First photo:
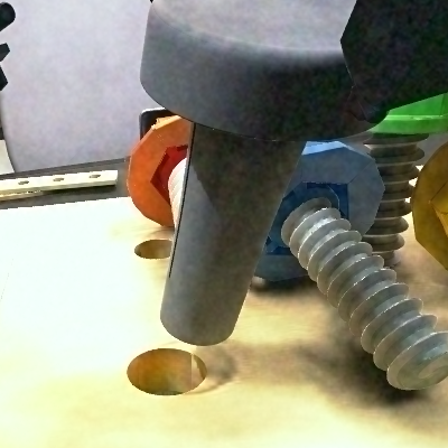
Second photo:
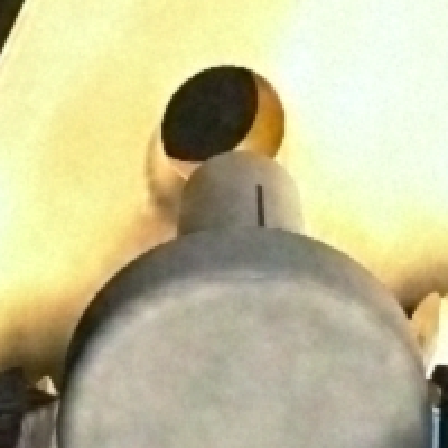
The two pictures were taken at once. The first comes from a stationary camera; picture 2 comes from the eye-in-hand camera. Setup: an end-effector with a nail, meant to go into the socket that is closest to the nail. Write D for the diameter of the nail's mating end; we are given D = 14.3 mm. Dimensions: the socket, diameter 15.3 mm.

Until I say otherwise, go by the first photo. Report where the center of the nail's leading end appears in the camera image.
(196, 320)
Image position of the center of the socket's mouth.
(166, 370)
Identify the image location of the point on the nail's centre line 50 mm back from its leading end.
(270, 47)
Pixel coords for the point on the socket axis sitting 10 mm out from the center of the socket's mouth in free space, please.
(164, 328)
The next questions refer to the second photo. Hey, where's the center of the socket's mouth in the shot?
(223, 128)
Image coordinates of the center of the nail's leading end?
(240, 206)
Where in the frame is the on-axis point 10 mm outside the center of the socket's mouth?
(246, 151)
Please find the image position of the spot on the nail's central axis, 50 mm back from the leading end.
(244, 418)
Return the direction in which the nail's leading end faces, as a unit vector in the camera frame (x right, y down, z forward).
[0.02, -0.33, 0.94]
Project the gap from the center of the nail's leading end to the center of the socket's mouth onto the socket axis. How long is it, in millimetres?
10 mm
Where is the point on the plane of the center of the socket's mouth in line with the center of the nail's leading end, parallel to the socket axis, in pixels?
(219, 181)
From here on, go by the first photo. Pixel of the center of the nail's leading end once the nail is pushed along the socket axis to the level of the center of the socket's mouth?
(196, 361)
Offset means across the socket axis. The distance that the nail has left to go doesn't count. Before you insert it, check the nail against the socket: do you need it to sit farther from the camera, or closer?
Closer
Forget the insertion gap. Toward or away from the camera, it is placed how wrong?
Too far away from the camera
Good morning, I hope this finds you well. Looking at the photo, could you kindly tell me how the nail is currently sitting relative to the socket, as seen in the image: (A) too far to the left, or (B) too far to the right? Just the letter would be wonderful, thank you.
B
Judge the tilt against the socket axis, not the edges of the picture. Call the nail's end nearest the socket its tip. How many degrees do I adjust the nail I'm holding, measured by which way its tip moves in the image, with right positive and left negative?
11°
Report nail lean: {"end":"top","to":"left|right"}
{"end":"top","to":"right"}
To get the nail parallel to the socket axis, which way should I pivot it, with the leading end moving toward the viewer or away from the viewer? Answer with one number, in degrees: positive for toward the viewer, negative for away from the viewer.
11
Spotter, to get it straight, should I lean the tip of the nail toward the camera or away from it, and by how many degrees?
Toward the camera, 11°
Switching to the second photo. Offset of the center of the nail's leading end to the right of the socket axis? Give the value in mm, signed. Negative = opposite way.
-1
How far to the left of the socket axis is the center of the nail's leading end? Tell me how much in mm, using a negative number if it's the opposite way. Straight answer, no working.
1
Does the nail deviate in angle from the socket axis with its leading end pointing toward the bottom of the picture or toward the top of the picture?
Up
